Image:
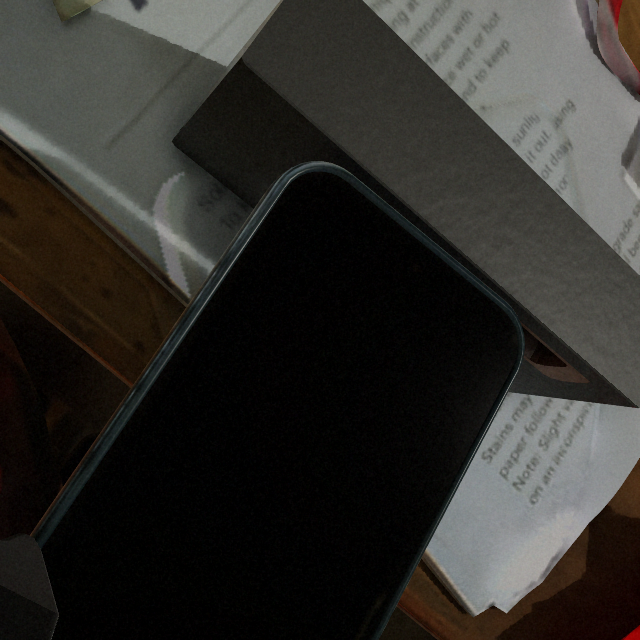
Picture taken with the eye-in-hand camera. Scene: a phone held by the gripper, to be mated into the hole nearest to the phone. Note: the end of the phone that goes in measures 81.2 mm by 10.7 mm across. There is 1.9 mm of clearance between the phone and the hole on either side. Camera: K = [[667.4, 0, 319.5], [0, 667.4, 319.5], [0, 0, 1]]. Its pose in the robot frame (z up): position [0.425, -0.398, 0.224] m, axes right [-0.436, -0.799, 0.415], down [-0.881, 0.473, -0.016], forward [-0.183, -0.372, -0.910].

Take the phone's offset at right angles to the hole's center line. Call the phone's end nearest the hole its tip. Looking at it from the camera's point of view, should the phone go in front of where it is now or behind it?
behind
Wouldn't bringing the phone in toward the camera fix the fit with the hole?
No
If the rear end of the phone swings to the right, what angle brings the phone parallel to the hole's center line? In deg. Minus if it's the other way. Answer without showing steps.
+0.1
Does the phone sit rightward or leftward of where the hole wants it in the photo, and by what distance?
Leftward, 14.3 mm
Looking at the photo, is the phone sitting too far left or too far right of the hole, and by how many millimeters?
Too far left, 14.3 mm
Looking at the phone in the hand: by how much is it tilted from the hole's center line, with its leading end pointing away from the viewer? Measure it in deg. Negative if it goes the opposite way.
-0.2
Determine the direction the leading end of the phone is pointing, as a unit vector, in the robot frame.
[0.46, -0.89, 0.00]
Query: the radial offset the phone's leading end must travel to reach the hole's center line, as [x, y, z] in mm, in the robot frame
[-20.4, -10.5, -13.6]
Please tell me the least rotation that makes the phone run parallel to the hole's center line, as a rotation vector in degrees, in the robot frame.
[0, 0, 0]
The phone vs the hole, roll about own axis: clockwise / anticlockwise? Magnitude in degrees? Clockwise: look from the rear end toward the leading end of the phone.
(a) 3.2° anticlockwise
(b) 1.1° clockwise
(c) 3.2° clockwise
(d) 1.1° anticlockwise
a
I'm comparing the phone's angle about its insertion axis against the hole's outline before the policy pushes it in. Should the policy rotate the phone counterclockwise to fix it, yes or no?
No.
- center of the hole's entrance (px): (459, 286)
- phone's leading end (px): (424, 241)
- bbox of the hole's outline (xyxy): [348, 191, 562, 366]
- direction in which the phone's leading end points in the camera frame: [0.51, -0.82, 0.24]
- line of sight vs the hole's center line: 67.3°
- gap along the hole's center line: 3.2 mm
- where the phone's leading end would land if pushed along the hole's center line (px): (430, 231)
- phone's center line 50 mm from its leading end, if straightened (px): (325, 407)
